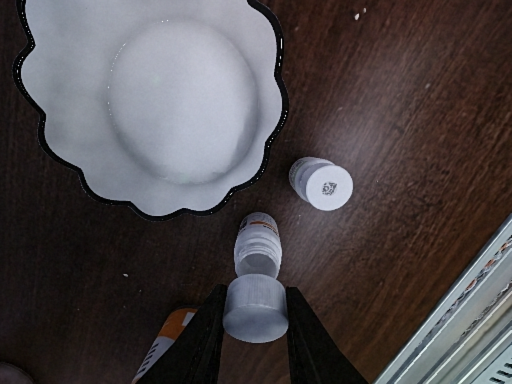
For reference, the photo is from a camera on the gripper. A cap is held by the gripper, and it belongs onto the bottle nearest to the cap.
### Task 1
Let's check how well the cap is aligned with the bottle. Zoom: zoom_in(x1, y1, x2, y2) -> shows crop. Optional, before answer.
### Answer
zoom_in(190, 240, 330, 380)
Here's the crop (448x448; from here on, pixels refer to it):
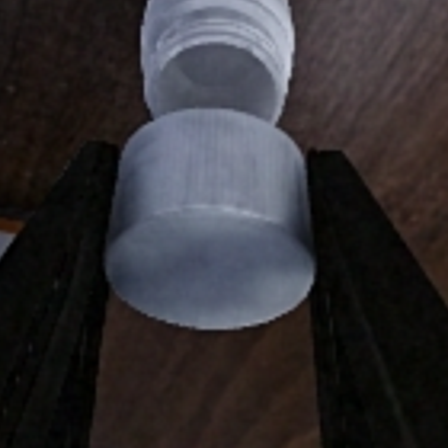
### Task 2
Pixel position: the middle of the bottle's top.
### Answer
(215, 97)
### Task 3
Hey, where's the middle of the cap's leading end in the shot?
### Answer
(212, 171)
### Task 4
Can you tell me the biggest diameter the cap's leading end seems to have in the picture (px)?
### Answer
186 px
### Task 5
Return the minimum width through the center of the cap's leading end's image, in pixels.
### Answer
120 px
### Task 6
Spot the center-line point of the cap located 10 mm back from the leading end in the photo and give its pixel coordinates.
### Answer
(210, 237)
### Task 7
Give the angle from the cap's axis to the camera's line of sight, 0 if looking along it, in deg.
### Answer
56°
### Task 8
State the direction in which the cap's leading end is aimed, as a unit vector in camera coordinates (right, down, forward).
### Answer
[0.03, -0.44, 0.90]
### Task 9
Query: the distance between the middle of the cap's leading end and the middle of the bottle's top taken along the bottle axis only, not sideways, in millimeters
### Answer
13.8 mm
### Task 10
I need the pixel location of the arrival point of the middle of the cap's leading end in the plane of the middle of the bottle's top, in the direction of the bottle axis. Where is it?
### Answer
(214, 111)
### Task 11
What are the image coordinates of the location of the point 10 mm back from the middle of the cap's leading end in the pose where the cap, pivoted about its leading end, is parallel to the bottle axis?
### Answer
(210, 226)
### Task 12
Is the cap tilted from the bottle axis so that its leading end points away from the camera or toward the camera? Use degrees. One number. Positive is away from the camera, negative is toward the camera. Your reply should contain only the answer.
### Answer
-12
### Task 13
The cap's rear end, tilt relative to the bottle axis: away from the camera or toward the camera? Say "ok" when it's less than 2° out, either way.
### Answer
Away
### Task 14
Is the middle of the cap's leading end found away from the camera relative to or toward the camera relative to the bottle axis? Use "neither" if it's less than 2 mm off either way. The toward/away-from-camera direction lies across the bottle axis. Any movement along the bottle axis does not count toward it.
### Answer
Away
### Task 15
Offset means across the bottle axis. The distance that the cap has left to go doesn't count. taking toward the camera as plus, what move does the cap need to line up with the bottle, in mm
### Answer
+3.0 mm
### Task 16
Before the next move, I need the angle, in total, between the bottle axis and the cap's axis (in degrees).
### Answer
12°
